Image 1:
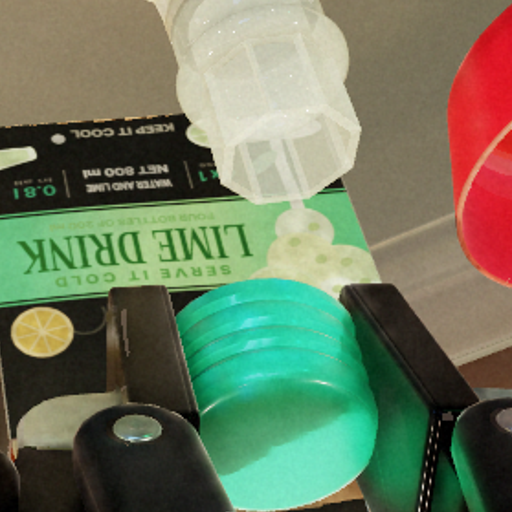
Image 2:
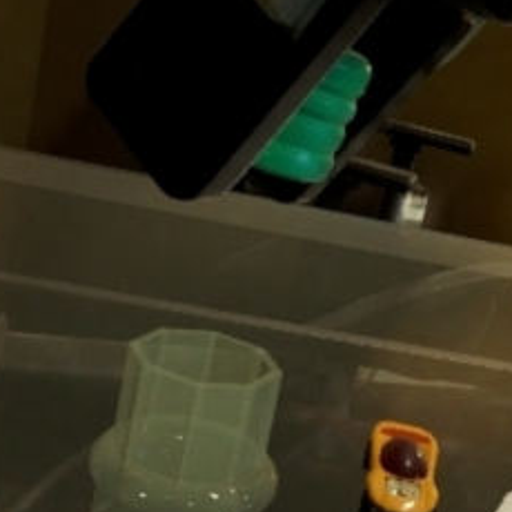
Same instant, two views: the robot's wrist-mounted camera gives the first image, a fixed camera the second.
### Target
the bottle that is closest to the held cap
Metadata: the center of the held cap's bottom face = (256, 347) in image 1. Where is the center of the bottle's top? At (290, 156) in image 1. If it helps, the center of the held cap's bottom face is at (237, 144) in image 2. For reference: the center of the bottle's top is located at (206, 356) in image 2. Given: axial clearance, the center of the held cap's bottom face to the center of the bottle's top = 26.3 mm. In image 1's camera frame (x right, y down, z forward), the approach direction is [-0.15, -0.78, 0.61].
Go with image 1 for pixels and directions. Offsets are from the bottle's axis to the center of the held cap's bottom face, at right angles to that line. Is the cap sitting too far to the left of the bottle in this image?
Yes

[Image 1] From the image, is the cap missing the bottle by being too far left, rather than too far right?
Yes

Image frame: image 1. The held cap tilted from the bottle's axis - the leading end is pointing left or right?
Right

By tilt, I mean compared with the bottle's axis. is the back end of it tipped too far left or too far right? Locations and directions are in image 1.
left

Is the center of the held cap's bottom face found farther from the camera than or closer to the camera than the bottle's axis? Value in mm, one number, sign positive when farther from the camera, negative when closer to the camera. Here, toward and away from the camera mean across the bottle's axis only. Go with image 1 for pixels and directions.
3.3

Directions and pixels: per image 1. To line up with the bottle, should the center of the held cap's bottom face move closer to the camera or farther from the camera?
Closer

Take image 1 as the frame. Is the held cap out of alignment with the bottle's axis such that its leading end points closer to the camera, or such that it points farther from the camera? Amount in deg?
11 degrees farther

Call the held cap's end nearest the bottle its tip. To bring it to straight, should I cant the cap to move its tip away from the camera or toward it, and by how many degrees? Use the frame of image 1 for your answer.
Tip toward the camera, 11°
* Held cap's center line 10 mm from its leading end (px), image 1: (267, 404)
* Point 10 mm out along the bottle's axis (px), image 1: (308, 210)
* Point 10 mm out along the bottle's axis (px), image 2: (220, 285)
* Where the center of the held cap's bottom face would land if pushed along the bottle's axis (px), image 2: (202, 324)
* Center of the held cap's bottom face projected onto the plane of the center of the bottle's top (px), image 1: (213, 196)

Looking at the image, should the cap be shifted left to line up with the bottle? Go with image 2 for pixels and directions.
No

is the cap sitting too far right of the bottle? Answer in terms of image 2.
no
